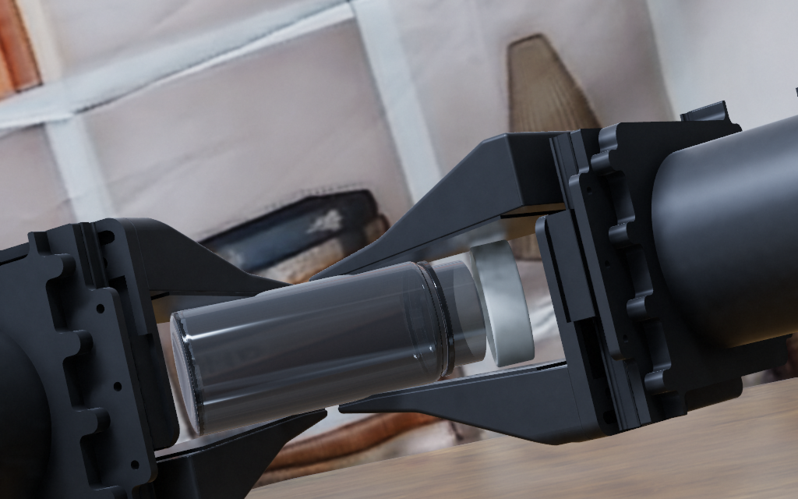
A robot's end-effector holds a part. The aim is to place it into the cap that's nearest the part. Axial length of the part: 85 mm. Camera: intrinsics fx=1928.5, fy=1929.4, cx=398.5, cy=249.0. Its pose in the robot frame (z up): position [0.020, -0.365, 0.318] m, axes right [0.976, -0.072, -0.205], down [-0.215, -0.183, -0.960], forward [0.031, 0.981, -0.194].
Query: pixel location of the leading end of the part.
x=469, y=310
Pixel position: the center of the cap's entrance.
x=483, y=307
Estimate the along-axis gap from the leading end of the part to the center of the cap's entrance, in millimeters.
3.7 mm
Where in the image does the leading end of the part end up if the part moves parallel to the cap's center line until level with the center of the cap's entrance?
x=481, y=307
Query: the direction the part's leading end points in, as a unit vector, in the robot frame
[0.98, 0.18, -0.04]
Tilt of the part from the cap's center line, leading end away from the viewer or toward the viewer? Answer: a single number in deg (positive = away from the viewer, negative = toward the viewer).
+10.6
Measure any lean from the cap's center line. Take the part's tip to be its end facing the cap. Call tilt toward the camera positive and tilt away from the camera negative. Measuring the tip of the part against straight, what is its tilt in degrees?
-10.6°
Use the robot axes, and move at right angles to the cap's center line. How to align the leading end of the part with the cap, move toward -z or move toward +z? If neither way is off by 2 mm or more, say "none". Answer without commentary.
none
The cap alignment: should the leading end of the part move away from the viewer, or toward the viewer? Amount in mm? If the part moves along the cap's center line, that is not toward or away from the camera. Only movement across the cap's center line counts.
Can't tell exactly from this view: somewhere between 18.0 mm toward and 1.0 mm away. I'd look again from closer, or from another side.
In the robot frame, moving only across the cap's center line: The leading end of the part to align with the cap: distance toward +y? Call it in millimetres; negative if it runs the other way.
-6.5
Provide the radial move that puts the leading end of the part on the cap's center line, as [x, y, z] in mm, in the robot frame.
[0.0, -6.5, 1.5]
